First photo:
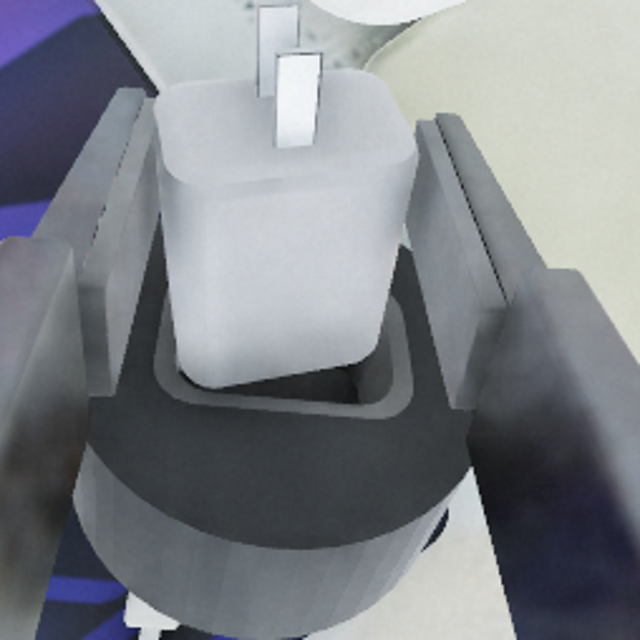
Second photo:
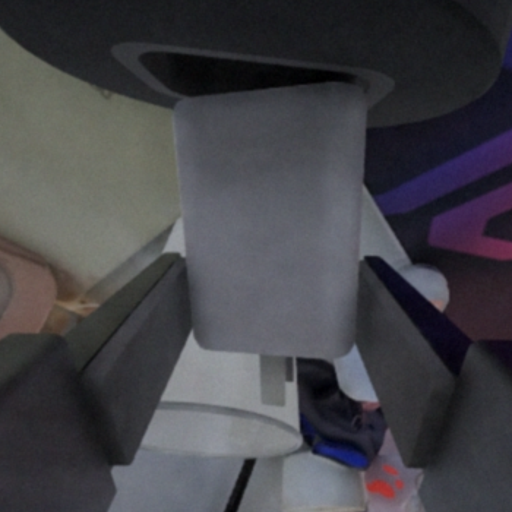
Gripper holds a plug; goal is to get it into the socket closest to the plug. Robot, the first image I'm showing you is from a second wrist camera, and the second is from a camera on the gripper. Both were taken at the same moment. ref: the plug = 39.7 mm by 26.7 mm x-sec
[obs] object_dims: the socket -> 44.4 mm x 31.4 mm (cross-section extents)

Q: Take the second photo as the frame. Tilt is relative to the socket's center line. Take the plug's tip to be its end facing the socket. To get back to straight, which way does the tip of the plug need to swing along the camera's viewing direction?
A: Toward the camera
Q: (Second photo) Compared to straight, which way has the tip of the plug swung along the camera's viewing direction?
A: Away from the camera
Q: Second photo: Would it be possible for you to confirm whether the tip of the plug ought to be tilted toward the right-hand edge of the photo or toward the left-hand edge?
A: It ought to be tilted toward the right-hand edge.
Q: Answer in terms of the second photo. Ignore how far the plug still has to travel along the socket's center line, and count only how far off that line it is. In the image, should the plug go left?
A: Yes
